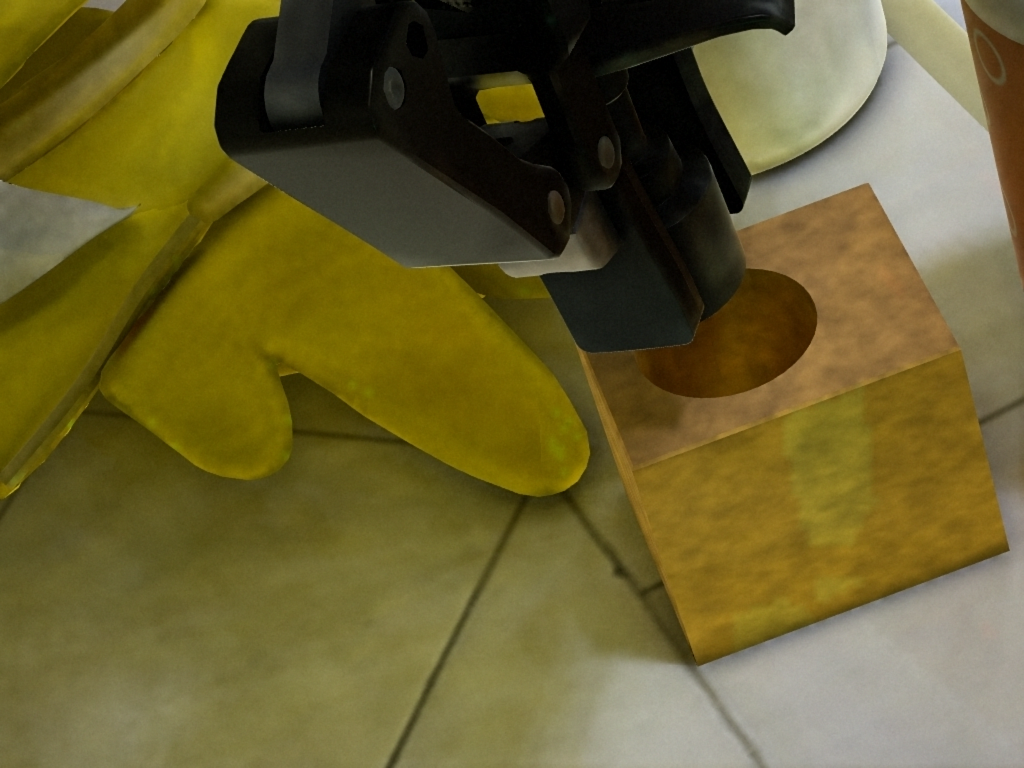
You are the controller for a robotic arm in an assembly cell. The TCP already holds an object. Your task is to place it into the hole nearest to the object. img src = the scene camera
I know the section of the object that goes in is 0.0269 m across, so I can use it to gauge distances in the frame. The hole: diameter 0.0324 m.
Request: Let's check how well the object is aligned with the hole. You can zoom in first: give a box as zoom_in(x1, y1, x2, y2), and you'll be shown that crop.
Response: zoom_in(490, 90, 900, 500)
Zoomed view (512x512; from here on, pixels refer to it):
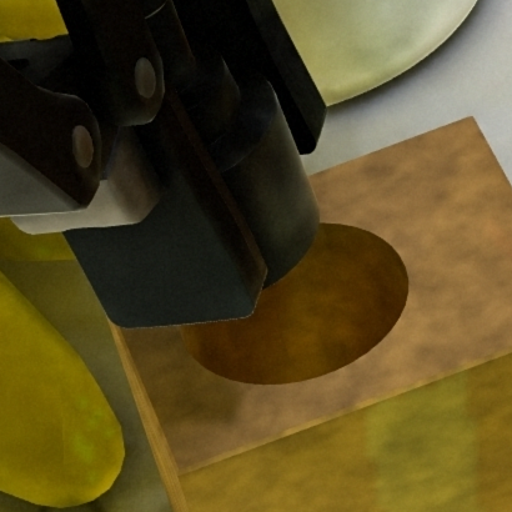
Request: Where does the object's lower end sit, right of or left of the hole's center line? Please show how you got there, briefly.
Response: Lower end at (225, 238), hole at (293, 302)
Gap along the axis ≈ 16.2 mm
Pushed straight in, it lands at (252, 325)
Its miss has a component of 45.8 px left
Scale that way ≈ 7.32 px/mm
Offset = 45.8 / 7.32 = 6.3 mm
Answer: left
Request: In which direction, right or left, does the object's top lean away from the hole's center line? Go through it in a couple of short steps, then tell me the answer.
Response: Lower end at (225, 238)
10 mm back along its center line: (203, 185)
If it were straight, that would be at (208, 182)
The difference has a component of 5.2 px left
At about 7.53 px/mm, that's 5.2 / 7.53 = 0.7 mm
Its top leans asin(0.7 / 10) = 4° that way, so its lower end points right
Answer: left
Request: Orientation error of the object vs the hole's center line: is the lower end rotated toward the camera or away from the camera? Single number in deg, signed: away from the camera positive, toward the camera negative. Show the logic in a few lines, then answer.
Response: Lower end at (225, 238)
10 mm back along its center line: (203, 185)
If it were straight, that would be at (208, 182)
The difference has a component of 1.1 px toward the camera
At about 4.72 px/mm, that's 1.1 / 4.72 = 0.2 mm
Its top leans asin(0.2 / 10) = 1° that way, so its lower end points away from the camera
Answer: +1
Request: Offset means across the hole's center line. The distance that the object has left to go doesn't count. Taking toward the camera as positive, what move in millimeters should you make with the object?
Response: -2.1 mm
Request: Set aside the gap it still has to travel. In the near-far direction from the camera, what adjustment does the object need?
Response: Move it farther from the camera.
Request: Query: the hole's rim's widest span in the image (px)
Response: 234
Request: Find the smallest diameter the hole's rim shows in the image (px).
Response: 153
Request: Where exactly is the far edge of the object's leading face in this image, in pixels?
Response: (206, 176)
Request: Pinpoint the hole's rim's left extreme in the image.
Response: (180, 336)
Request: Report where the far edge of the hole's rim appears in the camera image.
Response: (270, 230)
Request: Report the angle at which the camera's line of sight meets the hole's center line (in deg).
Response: 49
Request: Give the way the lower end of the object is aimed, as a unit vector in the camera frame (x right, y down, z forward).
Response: [0.32, 0.68, 0.66]
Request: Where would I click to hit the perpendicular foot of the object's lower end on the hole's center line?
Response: (267, 214)
